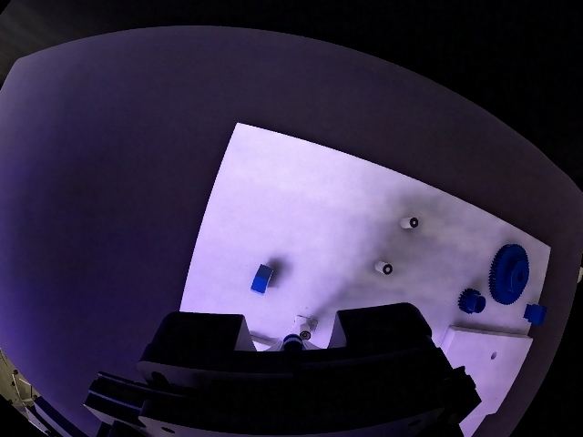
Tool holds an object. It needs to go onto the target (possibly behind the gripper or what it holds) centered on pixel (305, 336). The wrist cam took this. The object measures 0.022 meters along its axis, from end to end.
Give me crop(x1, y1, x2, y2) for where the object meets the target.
crop(240, 300, 340, 400)
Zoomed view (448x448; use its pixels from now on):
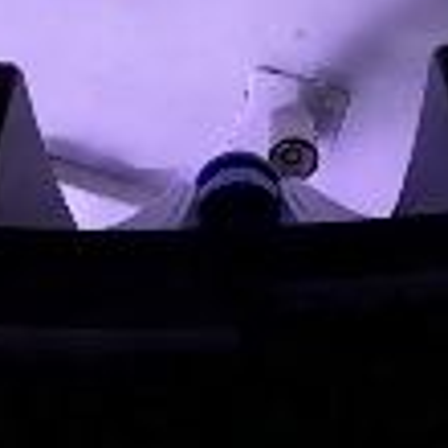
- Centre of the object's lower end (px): (239,193)
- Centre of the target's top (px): (293,161)
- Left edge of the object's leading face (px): (191,195)
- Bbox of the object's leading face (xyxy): [192, 150, 286, 235]
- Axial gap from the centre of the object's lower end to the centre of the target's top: 7 mm
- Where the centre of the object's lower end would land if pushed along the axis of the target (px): (239,174)

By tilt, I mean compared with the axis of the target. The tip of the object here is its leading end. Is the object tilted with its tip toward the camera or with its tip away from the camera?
It's tilted 8° with its tip away from the camera.

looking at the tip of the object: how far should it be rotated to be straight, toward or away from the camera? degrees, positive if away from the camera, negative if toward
-8°

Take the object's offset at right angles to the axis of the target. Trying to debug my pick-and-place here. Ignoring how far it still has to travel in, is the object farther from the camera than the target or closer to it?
Farther

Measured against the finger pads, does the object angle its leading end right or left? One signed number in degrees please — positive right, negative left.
-1

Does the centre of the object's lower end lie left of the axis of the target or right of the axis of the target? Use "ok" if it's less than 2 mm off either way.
Left
